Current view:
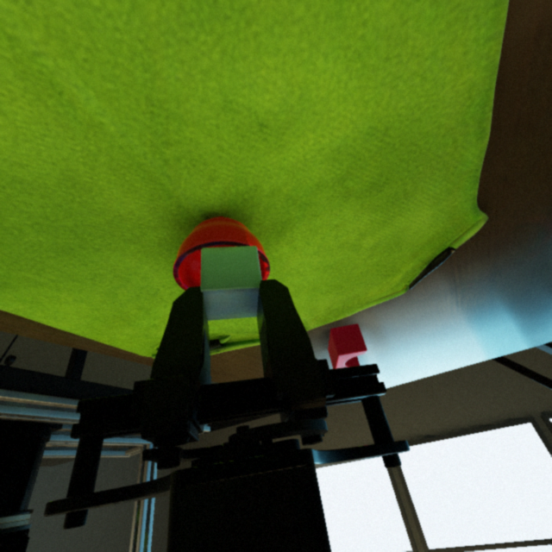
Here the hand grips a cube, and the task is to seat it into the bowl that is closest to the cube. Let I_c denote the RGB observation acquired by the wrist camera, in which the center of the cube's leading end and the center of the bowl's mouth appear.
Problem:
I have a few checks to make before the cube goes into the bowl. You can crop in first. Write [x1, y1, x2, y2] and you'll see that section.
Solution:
[130, 180, 320, 370]
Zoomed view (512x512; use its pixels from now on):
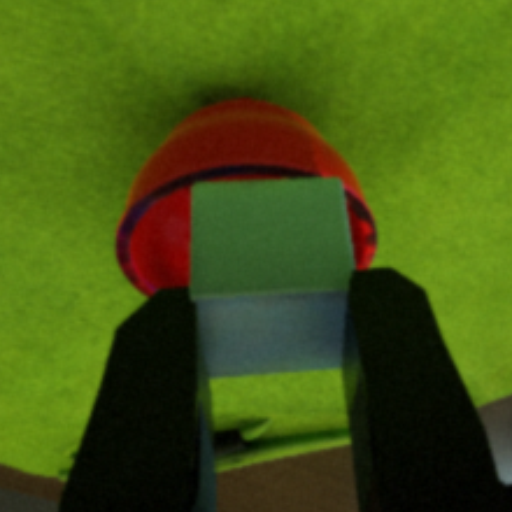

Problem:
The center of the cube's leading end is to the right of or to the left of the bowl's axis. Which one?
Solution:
right

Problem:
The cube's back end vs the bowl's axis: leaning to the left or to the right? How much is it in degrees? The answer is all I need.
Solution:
0°

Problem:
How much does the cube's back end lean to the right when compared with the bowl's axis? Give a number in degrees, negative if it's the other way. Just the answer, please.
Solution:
0

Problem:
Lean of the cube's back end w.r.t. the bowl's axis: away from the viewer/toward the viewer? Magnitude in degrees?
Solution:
toward, 2°

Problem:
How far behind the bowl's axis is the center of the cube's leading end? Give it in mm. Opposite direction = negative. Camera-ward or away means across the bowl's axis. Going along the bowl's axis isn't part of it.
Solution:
-10.0

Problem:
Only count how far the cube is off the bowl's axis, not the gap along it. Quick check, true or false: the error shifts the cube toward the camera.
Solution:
True

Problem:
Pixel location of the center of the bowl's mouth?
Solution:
(251, 254)

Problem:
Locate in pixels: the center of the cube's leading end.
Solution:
(269, 223)

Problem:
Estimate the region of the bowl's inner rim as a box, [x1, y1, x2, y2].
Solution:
[129, 176, 365, 316]

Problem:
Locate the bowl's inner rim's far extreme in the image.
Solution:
(255, 316)

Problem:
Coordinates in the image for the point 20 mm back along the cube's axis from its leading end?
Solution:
(276, 319)

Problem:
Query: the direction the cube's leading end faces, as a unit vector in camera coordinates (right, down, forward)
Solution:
[-0.15, -0.78, 0.60]

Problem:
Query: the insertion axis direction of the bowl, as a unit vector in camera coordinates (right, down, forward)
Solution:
[-0.15, -0.80, 0.58]

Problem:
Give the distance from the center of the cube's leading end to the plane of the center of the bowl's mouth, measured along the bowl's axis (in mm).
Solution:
1.0 mm

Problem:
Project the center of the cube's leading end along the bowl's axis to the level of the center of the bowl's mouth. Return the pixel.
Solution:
(269, 219)

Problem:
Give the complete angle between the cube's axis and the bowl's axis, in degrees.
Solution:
2°
